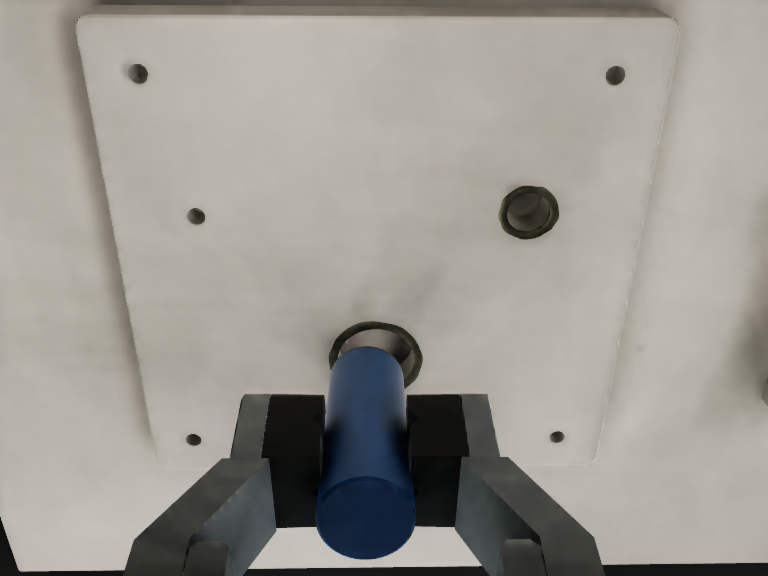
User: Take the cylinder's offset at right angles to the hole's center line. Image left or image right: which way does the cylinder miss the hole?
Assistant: Image left

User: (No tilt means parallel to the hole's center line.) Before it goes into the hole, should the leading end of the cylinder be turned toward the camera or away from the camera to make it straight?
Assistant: toward

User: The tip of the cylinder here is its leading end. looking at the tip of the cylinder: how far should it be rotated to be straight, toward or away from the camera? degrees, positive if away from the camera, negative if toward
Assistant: -10°

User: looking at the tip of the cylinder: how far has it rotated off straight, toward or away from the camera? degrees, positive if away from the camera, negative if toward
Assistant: +10°

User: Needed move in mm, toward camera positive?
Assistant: -3.4 mm
